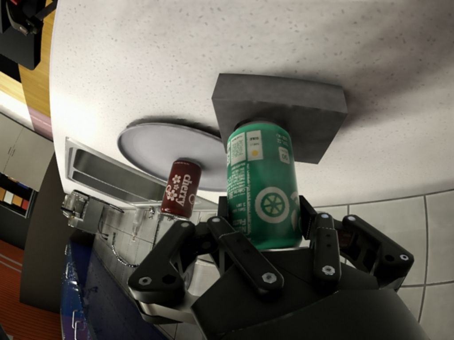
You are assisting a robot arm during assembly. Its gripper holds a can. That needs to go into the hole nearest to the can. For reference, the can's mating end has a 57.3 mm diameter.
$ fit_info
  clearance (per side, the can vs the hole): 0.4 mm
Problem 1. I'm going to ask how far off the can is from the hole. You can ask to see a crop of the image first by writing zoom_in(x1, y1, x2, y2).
zoom_in(130, 50, 370, 290)
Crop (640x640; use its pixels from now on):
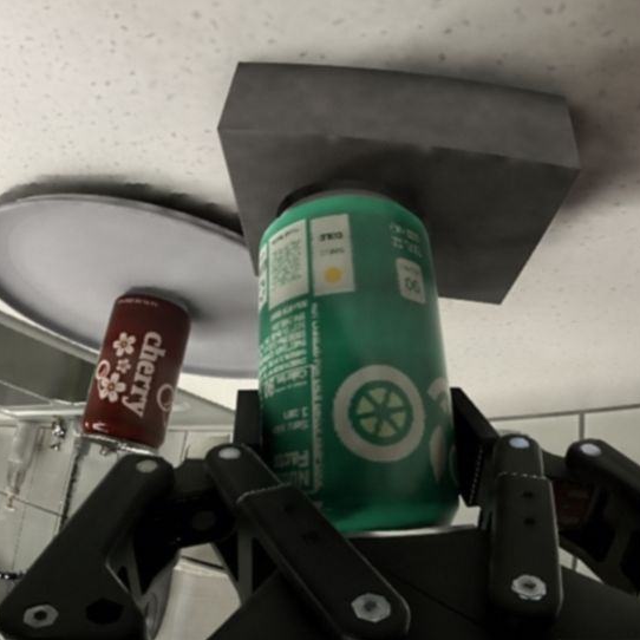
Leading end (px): (342, 228)
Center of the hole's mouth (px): (353, 228)
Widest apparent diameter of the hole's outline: 155 px
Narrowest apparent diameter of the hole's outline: 85 px
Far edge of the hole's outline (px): (347, 265)
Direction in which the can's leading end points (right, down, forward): [0.01, -0.91, 0.41]
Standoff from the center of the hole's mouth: 9.0 mm
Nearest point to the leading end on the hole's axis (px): (350, 248)
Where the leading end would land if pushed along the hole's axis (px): (345, 207)

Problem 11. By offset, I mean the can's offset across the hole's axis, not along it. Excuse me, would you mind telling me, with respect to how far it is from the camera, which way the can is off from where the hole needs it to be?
Too near the camera

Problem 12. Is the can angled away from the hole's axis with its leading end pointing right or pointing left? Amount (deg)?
10 deg left

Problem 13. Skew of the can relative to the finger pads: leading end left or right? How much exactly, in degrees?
1 deg right
